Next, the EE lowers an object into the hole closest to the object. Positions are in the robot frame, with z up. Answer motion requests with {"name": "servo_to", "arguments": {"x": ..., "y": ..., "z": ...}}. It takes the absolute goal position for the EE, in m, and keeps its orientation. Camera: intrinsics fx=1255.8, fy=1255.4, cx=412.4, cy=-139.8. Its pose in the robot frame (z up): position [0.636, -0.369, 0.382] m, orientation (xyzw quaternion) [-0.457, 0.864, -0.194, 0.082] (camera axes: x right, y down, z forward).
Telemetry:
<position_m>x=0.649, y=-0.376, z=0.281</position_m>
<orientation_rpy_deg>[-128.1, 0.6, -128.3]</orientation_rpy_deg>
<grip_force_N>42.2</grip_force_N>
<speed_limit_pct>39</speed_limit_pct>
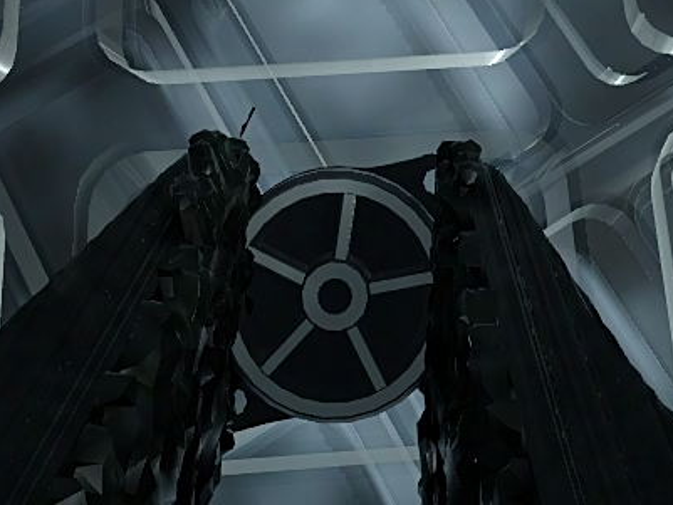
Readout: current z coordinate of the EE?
0.281 m
